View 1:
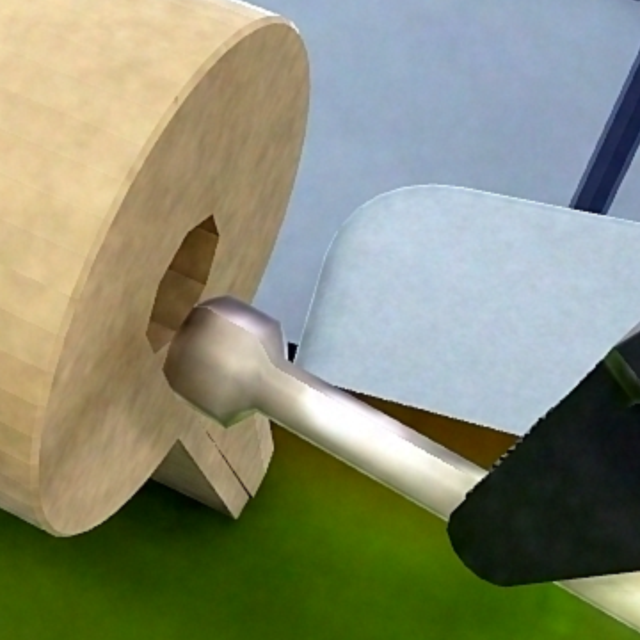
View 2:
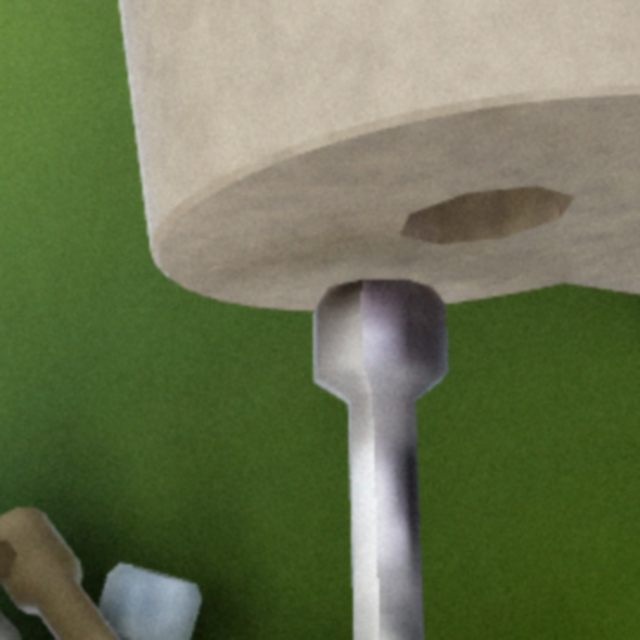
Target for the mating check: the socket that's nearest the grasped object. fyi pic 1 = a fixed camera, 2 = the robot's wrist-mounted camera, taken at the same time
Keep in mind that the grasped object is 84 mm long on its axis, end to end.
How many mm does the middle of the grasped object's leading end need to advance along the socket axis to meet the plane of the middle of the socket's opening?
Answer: 5.6 mm

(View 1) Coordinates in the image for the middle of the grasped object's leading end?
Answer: [191, 340]

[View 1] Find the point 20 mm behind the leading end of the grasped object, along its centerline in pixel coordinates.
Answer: [374, 443]

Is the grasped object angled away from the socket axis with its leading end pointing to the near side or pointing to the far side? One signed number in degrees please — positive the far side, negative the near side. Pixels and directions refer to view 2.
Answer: 0.0

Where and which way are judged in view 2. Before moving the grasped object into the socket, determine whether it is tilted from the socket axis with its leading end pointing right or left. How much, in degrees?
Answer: 6.9° right

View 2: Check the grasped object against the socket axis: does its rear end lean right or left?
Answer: Left

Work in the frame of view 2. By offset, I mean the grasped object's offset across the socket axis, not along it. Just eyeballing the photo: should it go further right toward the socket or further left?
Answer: It should go further right.

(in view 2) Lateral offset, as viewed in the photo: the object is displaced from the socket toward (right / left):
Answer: Left

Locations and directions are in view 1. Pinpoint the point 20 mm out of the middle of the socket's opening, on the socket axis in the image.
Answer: [367, 366]

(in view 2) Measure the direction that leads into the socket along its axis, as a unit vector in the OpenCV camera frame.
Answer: [-0.15, -0.95, 0.27]

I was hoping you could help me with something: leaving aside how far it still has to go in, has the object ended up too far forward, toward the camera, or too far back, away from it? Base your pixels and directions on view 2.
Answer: forward

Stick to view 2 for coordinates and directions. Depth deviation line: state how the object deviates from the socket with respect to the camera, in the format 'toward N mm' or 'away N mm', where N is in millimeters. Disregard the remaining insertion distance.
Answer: toward 2.5 mm

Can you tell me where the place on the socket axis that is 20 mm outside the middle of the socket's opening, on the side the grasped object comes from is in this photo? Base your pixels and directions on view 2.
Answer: [526, 450]

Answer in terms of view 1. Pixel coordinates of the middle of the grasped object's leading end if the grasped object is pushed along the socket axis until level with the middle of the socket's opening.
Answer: [138, 316]

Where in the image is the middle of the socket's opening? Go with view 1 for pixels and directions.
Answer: [183, 284]

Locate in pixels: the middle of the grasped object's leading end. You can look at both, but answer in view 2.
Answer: [378, 292]

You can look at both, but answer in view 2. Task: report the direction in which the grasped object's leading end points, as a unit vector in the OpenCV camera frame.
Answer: [-0.03, -0.96, 0.27]

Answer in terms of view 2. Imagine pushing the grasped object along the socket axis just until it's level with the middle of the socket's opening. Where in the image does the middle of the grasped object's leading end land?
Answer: [368, 226]

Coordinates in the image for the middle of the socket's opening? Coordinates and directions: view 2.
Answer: [486, 216]
